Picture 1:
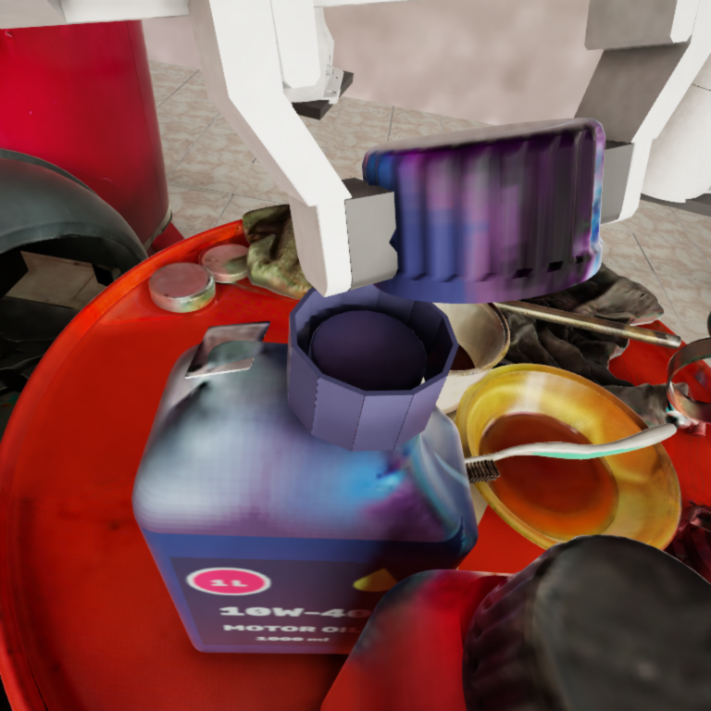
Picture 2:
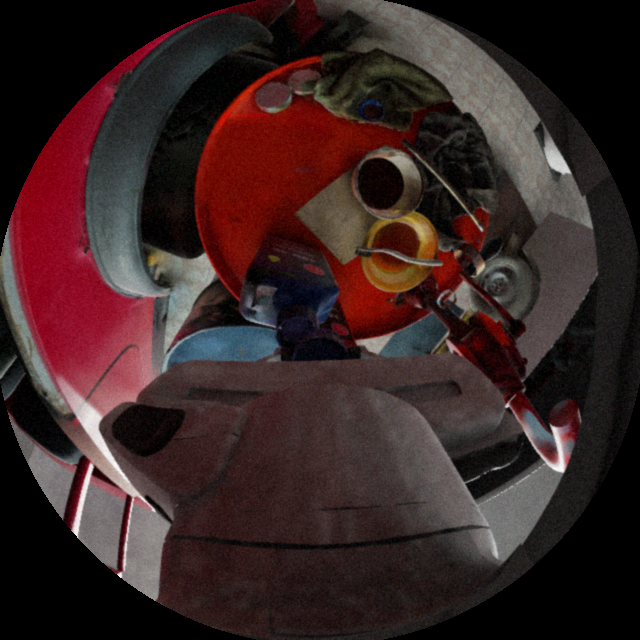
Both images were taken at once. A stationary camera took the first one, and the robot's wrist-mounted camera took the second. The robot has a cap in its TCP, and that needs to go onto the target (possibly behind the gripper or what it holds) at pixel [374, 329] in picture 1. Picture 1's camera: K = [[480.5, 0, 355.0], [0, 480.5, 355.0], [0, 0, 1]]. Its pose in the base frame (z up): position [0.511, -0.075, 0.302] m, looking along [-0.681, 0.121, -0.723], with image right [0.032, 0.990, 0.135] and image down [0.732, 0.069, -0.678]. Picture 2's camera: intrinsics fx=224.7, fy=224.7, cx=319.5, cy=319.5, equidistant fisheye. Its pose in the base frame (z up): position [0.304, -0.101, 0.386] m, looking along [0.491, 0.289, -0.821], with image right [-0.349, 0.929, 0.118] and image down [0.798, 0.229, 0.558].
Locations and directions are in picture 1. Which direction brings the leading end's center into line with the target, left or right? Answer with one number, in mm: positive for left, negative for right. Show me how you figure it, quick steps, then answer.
Leading end at (478, 263), target at (374, 329)
Gap along the axis ≈ 21.8 mm
Pushed straight on, it lands at (451, 333)
Its miss has a component of 74.6 px right
Scale that way ≈ 4.0 px/mm
Offset = 74.6 / 4.0 = 18.6 mm
Answer: +18.6

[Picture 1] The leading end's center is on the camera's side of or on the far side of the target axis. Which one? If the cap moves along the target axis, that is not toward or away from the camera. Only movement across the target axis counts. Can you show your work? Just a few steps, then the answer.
Picture 1: leading end at (478, 263), target at (374, 329)
Picture 2: leading end at (320, 355), target at (297, 336)
Let g be the gap along the axis, d the offset away from picture 1's camera, and s the offset to the right in picture 1
s ≈ 18.7 mm
In picture 1 it looks 19.3 mm out along the axis: 0.73 g + 0.68 d - 0.07 s = 19.3
In picture 2 it looks 18.3 mm out along the axis: 0.62 g - 0.62 d + 0.49 s = 18.3
Solving: g = 21.7 mm, d = 7.0 mm
Answer: far side

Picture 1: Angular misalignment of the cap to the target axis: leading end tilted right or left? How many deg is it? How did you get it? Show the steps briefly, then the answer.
Leading end at (478, 263)
20 mm back along its center line: (476, 168)
If it were straight, that would be at (512, 178)
The difference has a component of 35.2 px left
At about 5.13 px/mm, that's 35.2 / 5.13 = 6.9 mm
Its tail end leans asin(6.9 / 20) = 20° that way, so its leading end points right
Answer: right, 20 degrees

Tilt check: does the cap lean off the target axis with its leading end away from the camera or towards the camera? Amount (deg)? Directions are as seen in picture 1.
towards, 16 degrees
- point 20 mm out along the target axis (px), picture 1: (389, 263)
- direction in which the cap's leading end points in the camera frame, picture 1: [0.13, 0.89, 0.44]
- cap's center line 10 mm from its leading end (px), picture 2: (320, 359)
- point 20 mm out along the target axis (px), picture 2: (298, 350)
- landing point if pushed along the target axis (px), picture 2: (318, 339)

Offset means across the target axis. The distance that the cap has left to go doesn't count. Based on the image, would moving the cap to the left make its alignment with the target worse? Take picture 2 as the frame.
No

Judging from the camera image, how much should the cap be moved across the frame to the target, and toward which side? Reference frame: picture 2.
18.4 mm toward the left

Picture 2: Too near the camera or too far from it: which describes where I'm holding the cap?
Too far from it.

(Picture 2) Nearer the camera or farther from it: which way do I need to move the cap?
Nearer the camera.
